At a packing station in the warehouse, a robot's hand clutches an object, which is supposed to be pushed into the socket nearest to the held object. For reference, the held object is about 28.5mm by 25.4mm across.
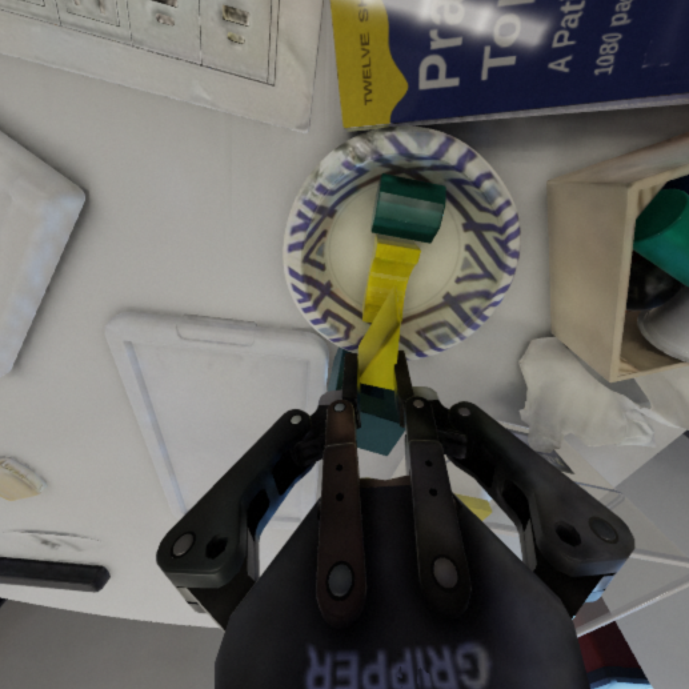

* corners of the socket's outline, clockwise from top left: (349, 358), (382, 369), (384, 400), (345, 387)
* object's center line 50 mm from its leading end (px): (410, 319)
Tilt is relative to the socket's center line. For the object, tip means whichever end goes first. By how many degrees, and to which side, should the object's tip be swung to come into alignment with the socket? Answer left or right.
5 degrees, right
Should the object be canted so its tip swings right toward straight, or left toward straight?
Right
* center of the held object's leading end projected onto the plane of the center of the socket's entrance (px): (365, 386)
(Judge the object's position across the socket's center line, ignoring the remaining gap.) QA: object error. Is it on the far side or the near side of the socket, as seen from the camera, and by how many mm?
Near side, 8 mm
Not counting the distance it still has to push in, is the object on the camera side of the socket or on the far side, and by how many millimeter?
On the camera side, 8 mm.
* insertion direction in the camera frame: [-0.36, 0.83, 0.42]
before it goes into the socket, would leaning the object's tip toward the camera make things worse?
no
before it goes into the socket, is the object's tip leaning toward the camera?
no
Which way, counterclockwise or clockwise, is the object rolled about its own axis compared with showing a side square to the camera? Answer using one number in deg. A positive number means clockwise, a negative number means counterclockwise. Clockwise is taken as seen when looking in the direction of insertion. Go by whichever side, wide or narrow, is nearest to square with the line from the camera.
-31
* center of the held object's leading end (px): (375, 367)
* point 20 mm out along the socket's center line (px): (376, 357)
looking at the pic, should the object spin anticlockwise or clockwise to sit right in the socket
clockwise
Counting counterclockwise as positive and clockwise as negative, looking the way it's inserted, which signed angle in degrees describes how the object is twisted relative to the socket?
7°
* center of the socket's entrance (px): (365, 378)
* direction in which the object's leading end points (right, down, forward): [-0.35, 0.68, 0.65]
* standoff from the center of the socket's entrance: 18 mm
